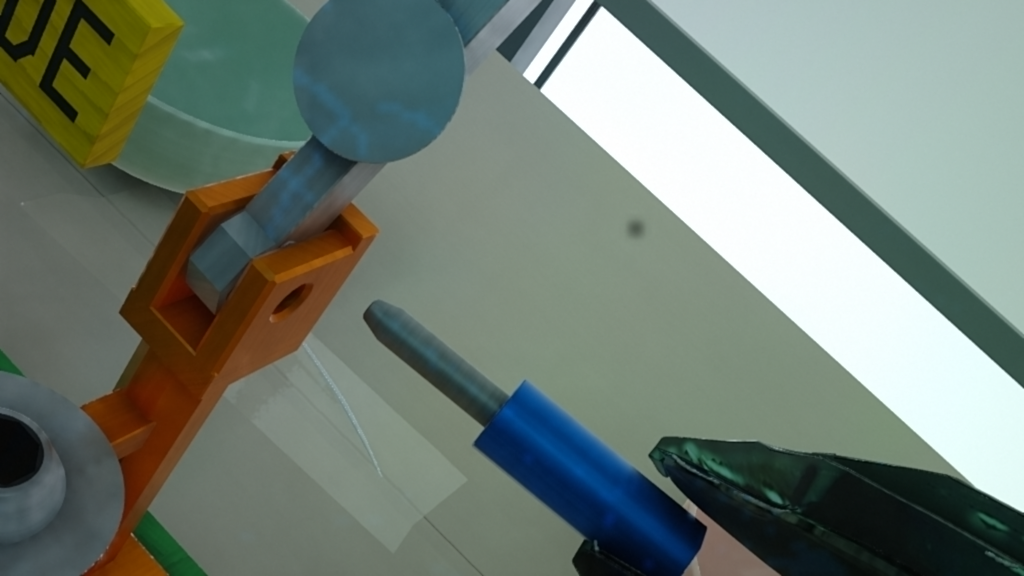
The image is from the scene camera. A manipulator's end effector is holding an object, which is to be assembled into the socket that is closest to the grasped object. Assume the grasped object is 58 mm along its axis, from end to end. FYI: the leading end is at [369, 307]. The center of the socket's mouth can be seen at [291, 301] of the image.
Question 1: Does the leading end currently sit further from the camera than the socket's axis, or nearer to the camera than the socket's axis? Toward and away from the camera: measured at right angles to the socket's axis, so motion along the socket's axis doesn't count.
Further

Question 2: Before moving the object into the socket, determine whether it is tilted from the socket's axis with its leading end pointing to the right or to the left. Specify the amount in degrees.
6.6° left

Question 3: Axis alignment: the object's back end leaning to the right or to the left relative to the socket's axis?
Right

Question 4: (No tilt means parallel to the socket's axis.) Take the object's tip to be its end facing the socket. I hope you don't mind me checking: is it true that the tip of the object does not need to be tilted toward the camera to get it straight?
Yes

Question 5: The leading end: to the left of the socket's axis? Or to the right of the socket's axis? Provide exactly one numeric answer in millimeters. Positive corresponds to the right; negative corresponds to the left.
7.5

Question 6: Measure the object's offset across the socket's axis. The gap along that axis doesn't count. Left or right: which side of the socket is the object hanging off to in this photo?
right

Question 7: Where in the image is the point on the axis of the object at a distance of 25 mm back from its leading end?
[500, 414]

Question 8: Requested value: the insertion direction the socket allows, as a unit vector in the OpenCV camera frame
[-0.70, -0.70, 0.14]

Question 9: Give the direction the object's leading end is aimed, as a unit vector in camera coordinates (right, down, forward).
[-0.78, -0.63, 0.06]

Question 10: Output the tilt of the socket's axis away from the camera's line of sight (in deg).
74.1

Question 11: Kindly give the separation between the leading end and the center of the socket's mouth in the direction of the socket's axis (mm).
7.7

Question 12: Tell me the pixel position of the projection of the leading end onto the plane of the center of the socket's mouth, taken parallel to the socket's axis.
[334, 271]

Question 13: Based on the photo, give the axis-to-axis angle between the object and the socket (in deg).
7.6
